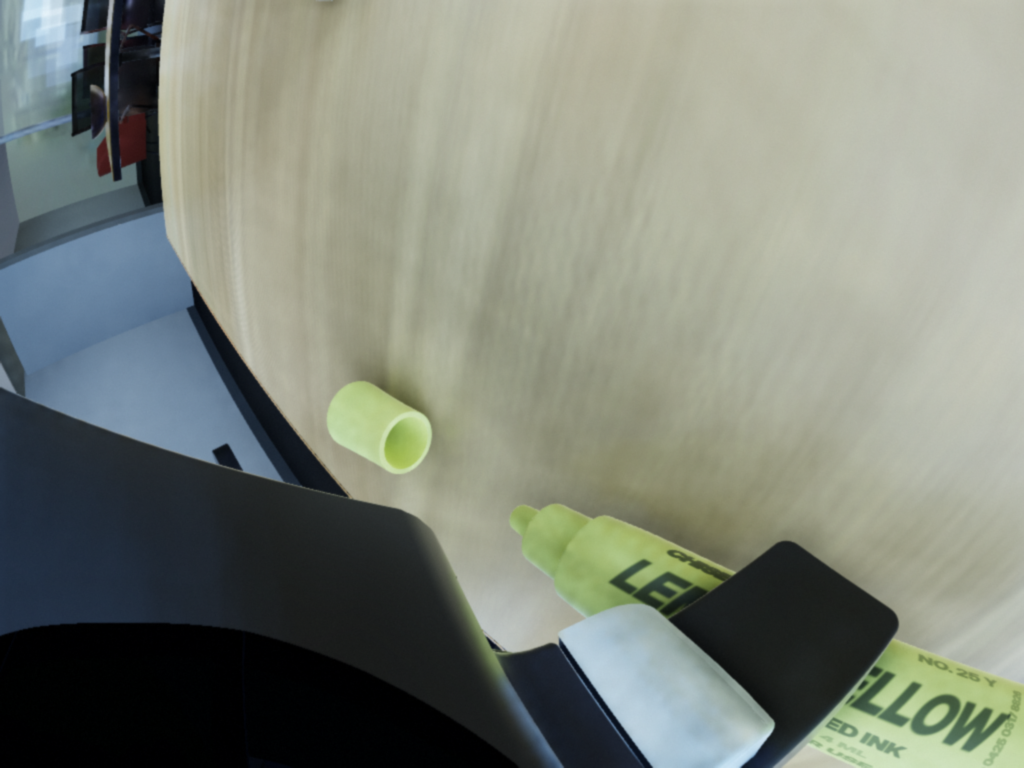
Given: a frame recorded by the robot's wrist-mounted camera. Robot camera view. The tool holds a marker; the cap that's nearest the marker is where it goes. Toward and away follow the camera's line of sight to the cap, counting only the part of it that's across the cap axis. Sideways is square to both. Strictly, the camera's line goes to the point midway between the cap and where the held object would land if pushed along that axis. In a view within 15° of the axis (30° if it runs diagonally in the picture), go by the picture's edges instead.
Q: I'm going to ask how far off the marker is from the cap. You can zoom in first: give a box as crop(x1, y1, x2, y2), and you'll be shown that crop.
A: crop(390, 280, 760, 650)
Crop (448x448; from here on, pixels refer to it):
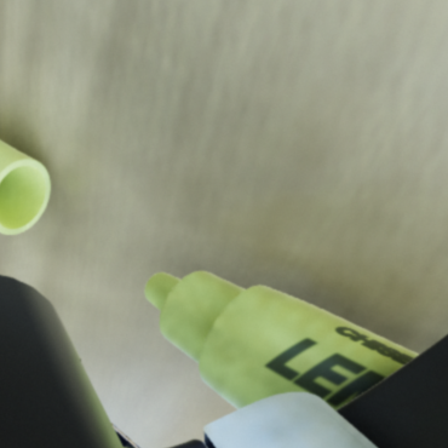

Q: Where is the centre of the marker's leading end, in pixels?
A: [148, 281]

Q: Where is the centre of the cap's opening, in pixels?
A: [20, 197]

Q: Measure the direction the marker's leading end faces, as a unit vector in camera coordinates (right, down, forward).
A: [-0.66, -0.23, 0.71]

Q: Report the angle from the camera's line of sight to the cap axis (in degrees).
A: 45°

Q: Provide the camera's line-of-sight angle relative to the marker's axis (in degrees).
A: 52°

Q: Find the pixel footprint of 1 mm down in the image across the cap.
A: 5.1

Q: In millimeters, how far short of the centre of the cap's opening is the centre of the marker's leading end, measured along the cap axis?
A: 32.3 mm

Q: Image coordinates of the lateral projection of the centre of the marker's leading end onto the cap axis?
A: [148, 266]

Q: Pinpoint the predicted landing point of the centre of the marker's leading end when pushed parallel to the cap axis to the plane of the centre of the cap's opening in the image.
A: [21, 211]

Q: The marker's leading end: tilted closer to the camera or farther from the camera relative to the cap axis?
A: farther

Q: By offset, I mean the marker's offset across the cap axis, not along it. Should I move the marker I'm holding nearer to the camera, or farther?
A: I should move it nearer.

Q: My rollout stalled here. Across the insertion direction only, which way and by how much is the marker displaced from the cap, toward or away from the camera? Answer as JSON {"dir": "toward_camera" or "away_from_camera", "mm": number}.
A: {"dir": "away_from_camera", "mm": 2.1}
